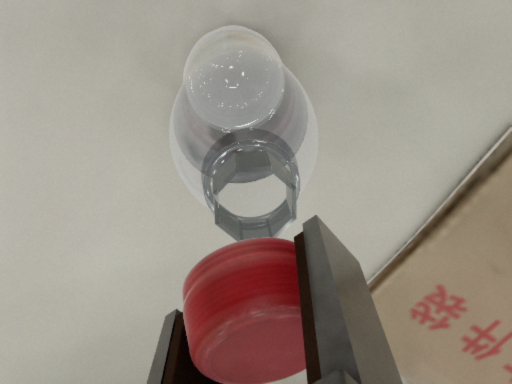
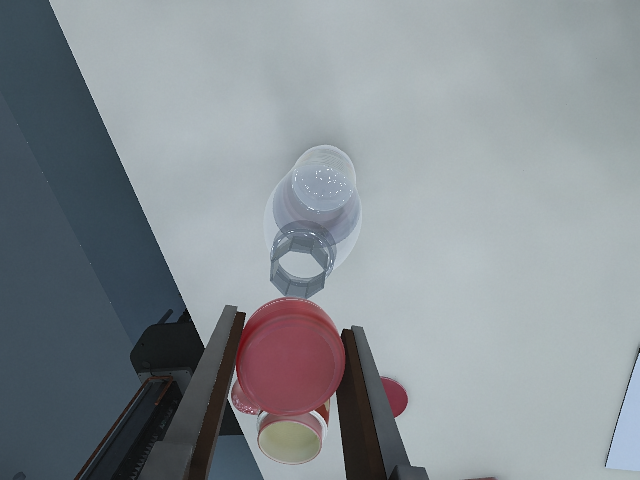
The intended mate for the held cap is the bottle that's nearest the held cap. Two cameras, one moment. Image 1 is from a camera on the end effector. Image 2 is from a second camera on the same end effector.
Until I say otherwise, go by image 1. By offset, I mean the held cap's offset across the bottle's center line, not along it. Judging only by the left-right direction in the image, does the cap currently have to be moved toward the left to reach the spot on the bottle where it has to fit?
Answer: No
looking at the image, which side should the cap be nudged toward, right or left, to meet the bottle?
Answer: right
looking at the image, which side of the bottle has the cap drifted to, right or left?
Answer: left
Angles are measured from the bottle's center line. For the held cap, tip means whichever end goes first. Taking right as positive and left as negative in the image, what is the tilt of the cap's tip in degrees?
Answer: -5°
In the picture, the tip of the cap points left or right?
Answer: left
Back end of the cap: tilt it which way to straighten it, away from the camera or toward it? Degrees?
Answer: Toward the camera, 22°
